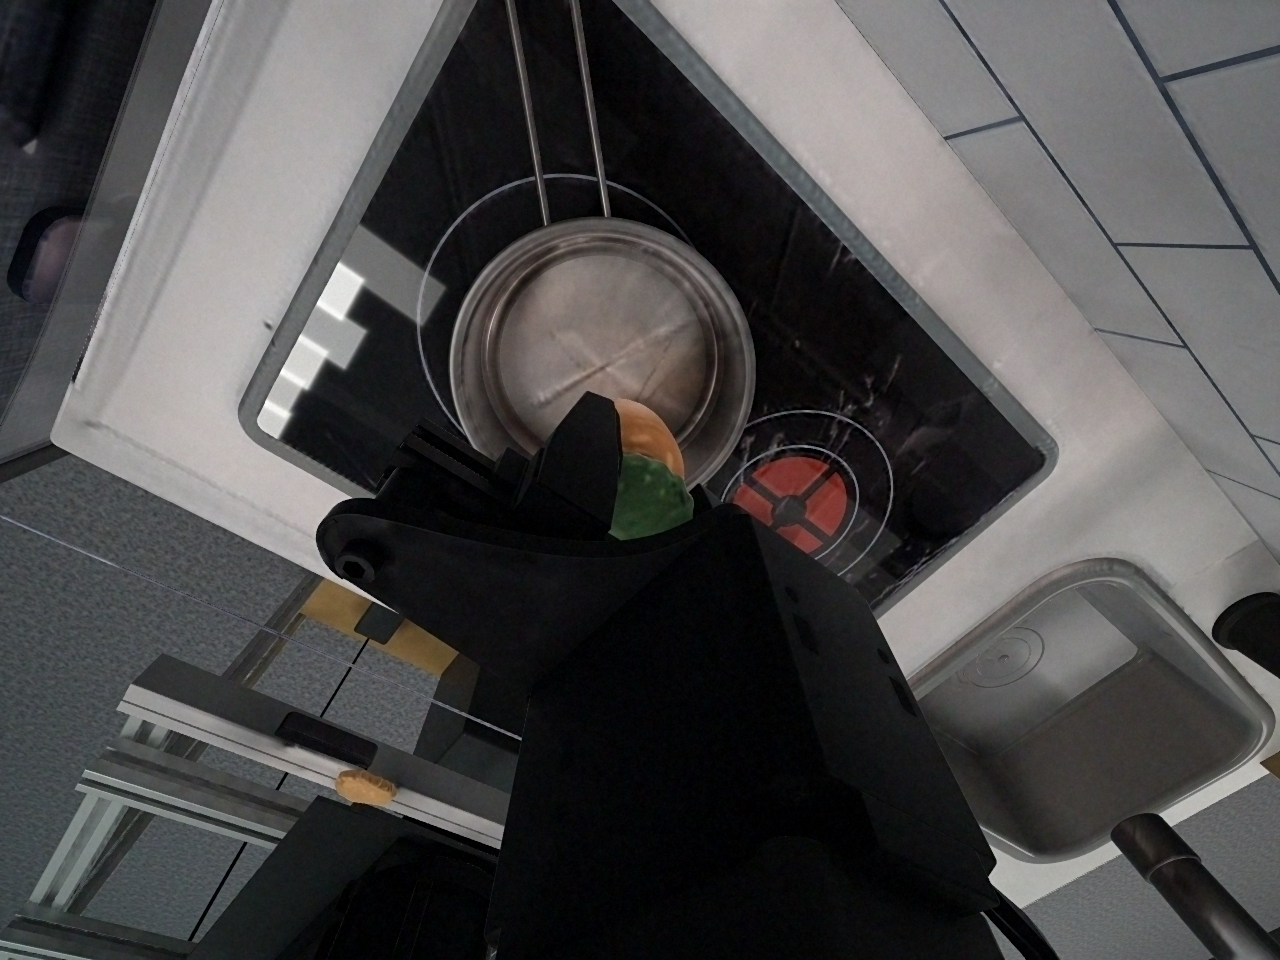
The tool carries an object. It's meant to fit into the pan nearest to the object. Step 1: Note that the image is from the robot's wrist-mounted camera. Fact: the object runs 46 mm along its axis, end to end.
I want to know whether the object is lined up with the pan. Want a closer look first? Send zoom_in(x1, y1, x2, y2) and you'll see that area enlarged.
zoom_in(230, 190, 890, 850)
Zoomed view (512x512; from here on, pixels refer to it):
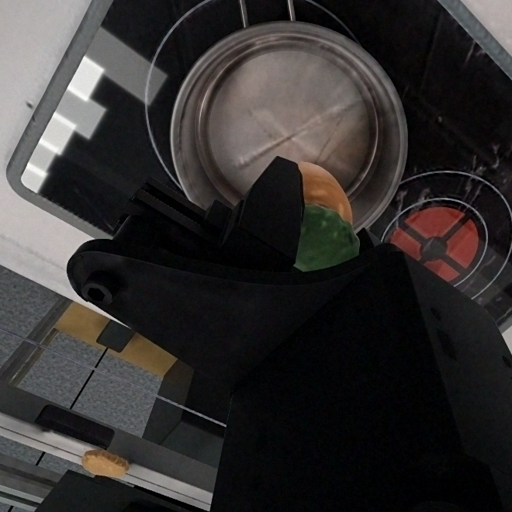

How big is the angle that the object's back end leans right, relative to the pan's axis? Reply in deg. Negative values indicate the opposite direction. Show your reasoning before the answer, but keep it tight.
Leading end at (299, 207)
30 mm back along its center line: (307, 240)
If it were straight, that would be at (301, 244)
The difference has a component of 6.2 px right
At about 3.04 px/mm, that's 6.2 / 3.04 = 2.0 mm
Its back end leans asin(2.0 / 30) = 4° that way, so its leading end points left
Answer: 4

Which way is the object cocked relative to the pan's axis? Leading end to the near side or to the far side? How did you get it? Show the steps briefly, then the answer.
If it were straight, the object would be seen about 24° from end-on
It's seen about 22° from end-on
Its back end leans 24 - 22 = 2° to the near side, so its leading end points to the far side
Answer: far side

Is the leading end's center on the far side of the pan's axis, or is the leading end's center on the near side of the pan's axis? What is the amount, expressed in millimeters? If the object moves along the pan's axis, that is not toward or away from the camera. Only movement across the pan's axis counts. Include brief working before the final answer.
Leading end at (299, 207), pan at (289, 153)
Gap along the axis ≈ 14.4 mm
Pushed straight in, it lands at (298, 194)
Its miss has a component of 40.7 px to the far side
Scale that way ≈ 2.28 px/mm
Offset = 40.7 / 2.28 = 17.9 mm
Answer: 17.9 mm to the far side
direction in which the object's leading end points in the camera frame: [-0.13, -0.40, 0.91]
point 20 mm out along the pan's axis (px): (289, 169)
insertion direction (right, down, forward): [-0.07, -0.44, 0.90]
